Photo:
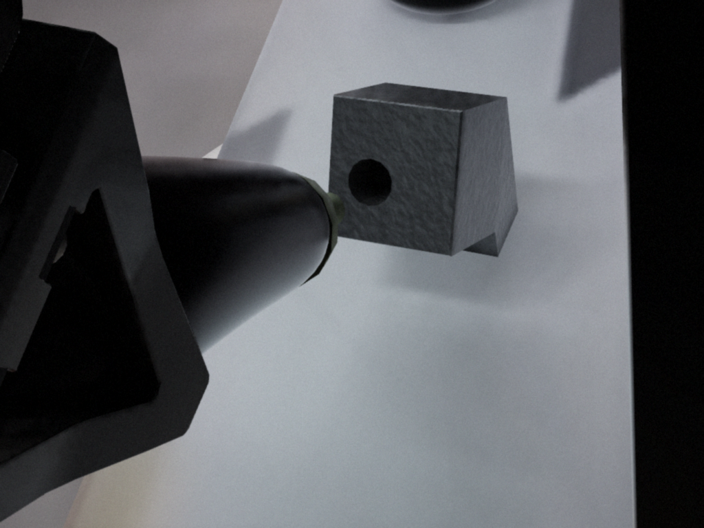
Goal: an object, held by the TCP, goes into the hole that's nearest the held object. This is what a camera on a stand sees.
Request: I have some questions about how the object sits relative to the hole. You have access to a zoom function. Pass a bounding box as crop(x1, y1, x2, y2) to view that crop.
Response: crop(260, 120, 450, 310)
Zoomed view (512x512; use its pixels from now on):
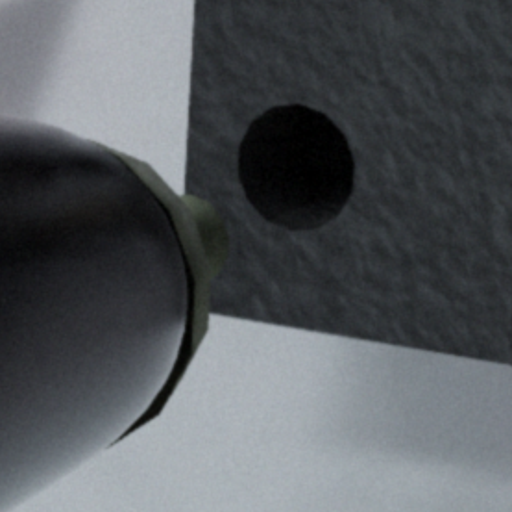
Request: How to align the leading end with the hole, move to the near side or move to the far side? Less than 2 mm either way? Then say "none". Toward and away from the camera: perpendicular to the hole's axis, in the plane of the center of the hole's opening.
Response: none
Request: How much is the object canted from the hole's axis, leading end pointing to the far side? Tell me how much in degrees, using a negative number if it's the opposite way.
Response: -1
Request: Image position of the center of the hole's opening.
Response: [295, 167]
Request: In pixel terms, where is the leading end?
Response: [188, 239]
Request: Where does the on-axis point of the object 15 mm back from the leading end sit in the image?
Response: [109, 273]
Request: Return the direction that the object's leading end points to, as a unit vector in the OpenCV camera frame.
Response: [0.45, -0.23, 0.87]
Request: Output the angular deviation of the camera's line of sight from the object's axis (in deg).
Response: 30
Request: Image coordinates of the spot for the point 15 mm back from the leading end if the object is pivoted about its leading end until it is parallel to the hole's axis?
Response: [111, 270]
